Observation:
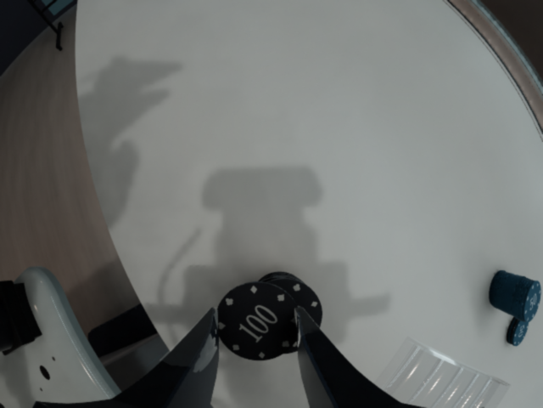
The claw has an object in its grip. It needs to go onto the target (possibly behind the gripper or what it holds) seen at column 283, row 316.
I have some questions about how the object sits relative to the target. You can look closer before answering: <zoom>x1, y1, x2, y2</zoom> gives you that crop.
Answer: <zoom>160, 178, 390, 408</zoom>
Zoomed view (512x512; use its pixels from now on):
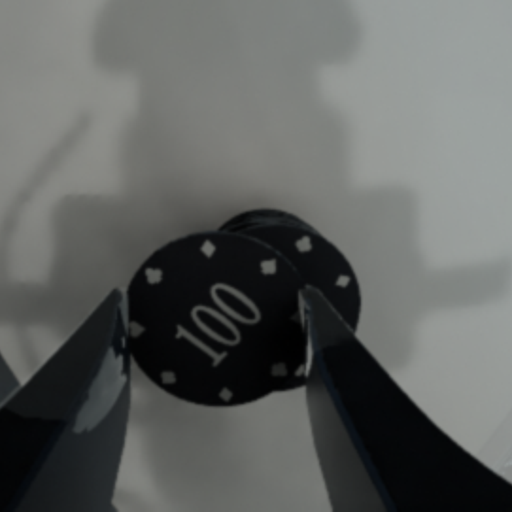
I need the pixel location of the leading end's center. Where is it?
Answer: [217, 320]
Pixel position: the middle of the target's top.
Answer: [274, 309]
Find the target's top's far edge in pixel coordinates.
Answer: [278, 385]
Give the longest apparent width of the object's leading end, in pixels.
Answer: 187 px
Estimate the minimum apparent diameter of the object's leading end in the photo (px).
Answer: 168 px
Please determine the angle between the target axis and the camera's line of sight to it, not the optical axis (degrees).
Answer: 19.6°
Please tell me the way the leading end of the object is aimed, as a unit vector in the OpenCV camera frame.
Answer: [-0.01, 0.15, 0.99]
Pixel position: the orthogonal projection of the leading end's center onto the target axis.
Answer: [277, 320]
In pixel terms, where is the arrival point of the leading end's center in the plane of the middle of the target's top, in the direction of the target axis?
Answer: [218, 309]
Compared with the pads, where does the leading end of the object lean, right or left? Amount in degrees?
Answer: Can't tell exactly from this view: somewhere between 16.0° left and 14.0° right. I'd look again from closer, or from another side.
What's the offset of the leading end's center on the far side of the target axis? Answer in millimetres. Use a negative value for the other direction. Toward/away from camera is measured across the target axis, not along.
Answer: -0.8
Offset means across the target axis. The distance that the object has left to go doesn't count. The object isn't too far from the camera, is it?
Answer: No, it isn't.
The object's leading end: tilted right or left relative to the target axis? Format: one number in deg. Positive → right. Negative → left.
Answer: 0.7
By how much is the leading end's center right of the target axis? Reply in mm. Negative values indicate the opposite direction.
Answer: -12.0
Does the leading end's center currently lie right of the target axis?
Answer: No
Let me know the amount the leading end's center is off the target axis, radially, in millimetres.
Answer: 12.1 mm
